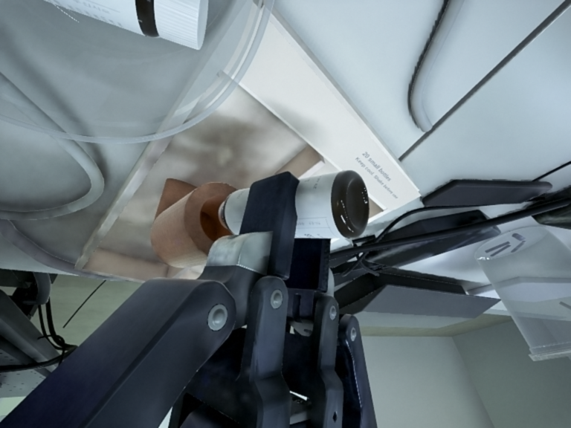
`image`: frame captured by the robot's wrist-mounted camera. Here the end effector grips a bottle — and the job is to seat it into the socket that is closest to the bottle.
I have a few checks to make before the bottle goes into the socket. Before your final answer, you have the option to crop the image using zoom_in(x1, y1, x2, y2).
zoom_in(110, 60, 350, 300)
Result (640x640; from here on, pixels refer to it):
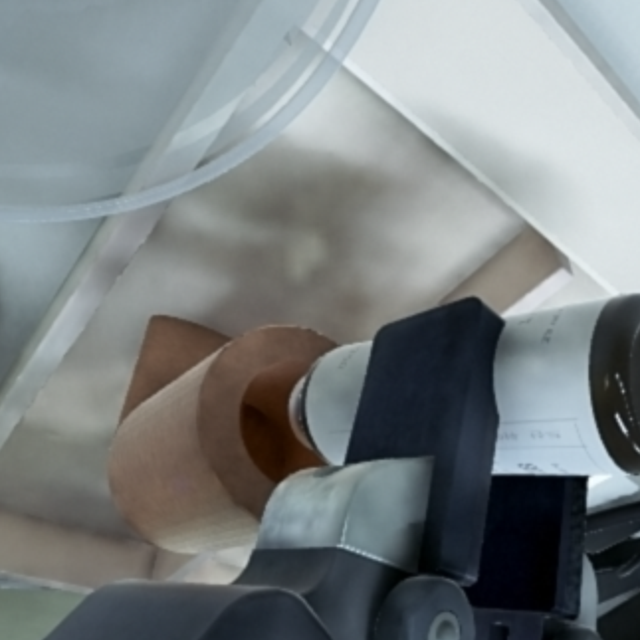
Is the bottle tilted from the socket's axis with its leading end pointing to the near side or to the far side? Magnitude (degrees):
Near side, 1°
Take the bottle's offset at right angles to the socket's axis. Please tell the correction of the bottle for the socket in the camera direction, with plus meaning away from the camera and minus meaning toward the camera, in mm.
+3.2 mm
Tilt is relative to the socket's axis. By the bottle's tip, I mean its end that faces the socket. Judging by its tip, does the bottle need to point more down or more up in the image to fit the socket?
down
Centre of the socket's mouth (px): (304, 425)
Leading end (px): (323, 411)
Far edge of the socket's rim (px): (354, 403)
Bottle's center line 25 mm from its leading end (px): (412, 403)
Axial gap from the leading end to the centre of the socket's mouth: 13.1 mm
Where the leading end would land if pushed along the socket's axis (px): (290, 425)
